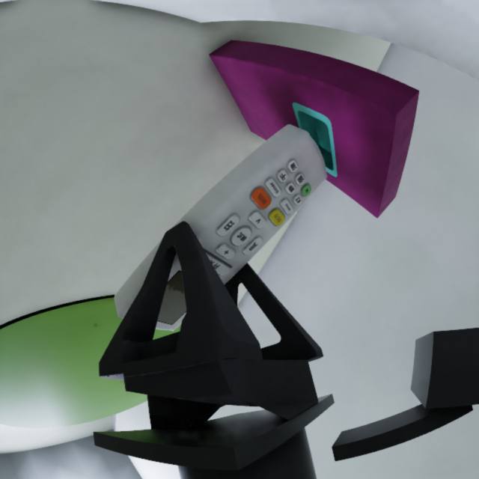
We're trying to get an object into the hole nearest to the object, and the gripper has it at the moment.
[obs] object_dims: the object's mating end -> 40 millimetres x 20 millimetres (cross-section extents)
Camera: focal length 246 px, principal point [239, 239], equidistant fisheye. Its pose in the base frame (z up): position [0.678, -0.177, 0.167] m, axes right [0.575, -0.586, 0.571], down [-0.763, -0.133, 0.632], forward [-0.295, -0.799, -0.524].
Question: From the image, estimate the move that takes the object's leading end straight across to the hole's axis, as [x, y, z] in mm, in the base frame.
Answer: [0.4, 1.1, -0.1]

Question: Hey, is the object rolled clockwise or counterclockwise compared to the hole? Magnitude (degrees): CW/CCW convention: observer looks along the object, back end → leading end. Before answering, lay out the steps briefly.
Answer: Across its leading end, its midline runs from [301, 143] to [323, 154]
Matched to the hole, that would run from [300, 141] to [323, 156]
So it's rolled about 9° counterclockwise
=> counterclockwise, 9°

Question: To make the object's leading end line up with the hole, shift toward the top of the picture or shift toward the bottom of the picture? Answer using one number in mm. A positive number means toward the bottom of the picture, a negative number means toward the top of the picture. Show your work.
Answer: Leading end at [311, 148], hole at [317, 142]
Gap along the axis ≈ 5.0 mm
Pushed straight in, it lands at [317, 143]
Its miss has a component of 1.2 px toward the bottom of the picture
Scale that way ≈ 1.69 px/mm
Offset = 1.2 / 1.69 = 0.7 mm
=> -0.7

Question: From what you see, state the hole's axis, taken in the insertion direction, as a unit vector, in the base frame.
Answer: [0.95, -0.31, 0.00]

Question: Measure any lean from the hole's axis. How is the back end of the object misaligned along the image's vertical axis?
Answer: Tilted down

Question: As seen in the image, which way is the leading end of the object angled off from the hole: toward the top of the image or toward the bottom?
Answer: top

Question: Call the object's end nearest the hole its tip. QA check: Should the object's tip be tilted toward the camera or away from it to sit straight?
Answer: The tip should be tilted 4° away from the camera.

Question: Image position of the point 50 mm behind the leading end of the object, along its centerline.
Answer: [251, 206]

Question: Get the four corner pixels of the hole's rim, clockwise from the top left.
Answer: [296, 109], [327, 123], [333, 172], [309, 156]

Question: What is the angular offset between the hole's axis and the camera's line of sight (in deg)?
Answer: 63°

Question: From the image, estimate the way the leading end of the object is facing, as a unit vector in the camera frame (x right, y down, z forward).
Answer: [0.71, -0.70, -0.10]

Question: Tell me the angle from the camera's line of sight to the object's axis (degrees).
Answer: 69°

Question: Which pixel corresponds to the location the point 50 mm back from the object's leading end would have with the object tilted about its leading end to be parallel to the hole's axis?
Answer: [250, 204]
